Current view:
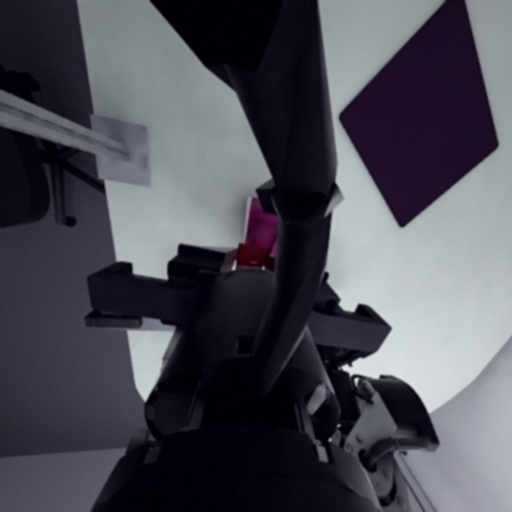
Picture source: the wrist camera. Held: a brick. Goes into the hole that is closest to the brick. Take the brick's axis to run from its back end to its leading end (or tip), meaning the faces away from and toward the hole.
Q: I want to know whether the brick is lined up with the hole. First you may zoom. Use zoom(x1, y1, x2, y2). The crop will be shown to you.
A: zoom(200, 190, 310, 300)
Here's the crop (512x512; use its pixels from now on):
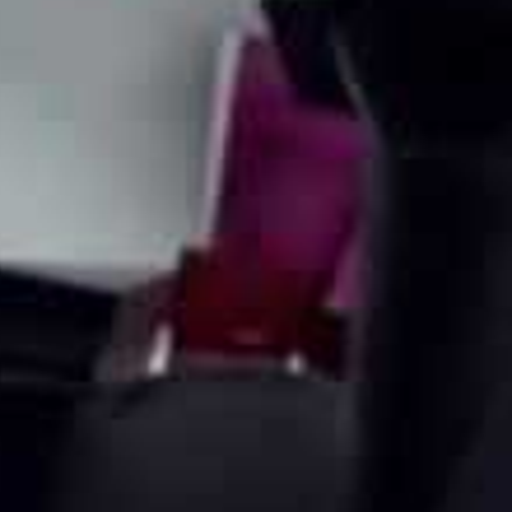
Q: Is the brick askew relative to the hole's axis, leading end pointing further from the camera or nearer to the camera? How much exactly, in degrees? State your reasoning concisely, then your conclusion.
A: If it were straight, the brick would be seen about 53° from end-on
It's seen about 68° from end-on
Its back end leans 68 - 53 = 15° further from the camera, so its leading end points nearer to the camera
Final answer: 15° nearer
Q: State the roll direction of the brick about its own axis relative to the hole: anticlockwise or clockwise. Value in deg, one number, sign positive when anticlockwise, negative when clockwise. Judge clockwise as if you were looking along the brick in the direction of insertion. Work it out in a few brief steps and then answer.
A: Across its leading end, its midline runs from (176, 295) to (290, 315)
Matched to the hole, that would run from (176, 296) to (290, 315)
So it's rolled about 1° clockwise
Final answer: -1
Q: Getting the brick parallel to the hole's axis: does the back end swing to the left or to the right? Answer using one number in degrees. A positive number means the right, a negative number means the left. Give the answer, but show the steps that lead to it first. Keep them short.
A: Leading end at (234, 305)
10 mm back along its center line: (228, 339)
If it were straight, that would be at (229, 335)
The difference has a component of 0.5 px to the left
At about 3.76 px/mm, that's 0.5 / 3.76 = 0.1 mm
Its back end leans asin(0.1 / 10) = 1° that way, so its leading end points to the right
Final answer: 1
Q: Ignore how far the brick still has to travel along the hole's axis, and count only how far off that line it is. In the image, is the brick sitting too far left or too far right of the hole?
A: Left
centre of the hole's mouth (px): (295, 227)
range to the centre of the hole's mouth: 22.8 cm
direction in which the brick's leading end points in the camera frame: [0.13, -0.92, 0.38]
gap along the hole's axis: 31.0 mm
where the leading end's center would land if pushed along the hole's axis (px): (246, 223)
